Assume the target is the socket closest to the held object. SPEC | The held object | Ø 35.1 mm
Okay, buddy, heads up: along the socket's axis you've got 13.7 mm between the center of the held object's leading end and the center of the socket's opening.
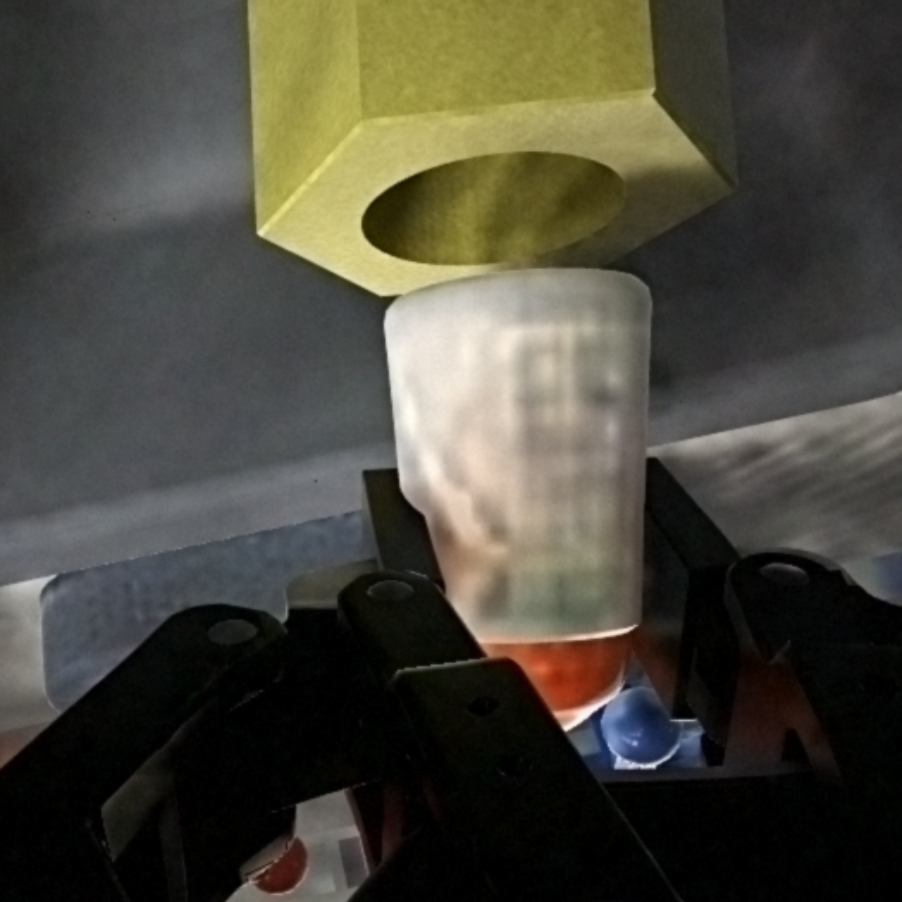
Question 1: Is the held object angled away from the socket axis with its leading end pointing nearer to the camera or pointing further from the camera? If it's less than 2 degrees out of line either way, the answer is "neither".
Nearer

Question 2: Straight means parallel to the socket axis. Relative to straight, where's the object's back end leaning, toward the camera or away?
It's leaning away from the camera.

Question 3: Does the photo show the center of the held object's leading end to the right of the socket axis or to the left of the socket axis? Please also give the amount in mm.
Right, 2.4 mm

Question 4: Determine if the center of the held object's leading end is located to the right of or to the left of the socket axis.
Right

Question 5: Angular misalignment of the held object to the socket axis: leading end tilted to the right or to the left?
Right

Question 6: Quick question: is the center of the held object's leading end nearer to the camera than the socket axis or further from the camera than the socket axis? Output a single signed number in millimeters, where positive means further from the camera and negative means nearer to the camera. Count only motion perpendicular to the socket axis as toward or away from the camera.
-5.9

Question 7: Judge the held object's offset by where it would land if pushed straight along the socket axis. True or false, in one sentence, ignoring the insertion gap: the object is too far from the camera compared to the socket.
False, it is not too far from the camera.

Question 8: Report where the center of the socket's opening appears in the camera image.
(491, 215)

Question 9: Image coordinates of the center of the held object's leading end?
(513, 291)

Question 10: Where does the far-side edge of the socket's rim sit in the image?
(494, 263)

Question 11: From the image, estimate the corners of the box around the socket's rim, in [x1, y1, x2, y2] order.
[361, 151, 625, 265]

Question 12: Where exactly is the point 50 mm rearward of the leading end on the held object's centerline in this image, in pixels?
(525, 658)

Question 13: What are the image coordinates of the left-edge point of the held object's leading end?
(386, 303)

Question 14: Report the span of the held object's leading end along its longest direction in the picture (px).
262 px

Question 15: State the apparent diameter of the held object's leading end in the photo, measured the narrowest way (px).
46 px

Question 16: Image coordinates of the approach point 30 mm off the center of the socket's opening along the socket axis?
(503, 421)

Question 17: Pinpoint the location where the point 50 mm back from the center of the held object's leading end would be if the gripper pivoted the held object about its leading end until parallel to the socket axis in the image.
(536, 661)

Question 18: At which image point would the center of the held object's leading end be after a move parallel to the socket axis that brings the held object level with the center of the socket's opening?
(507, 194)
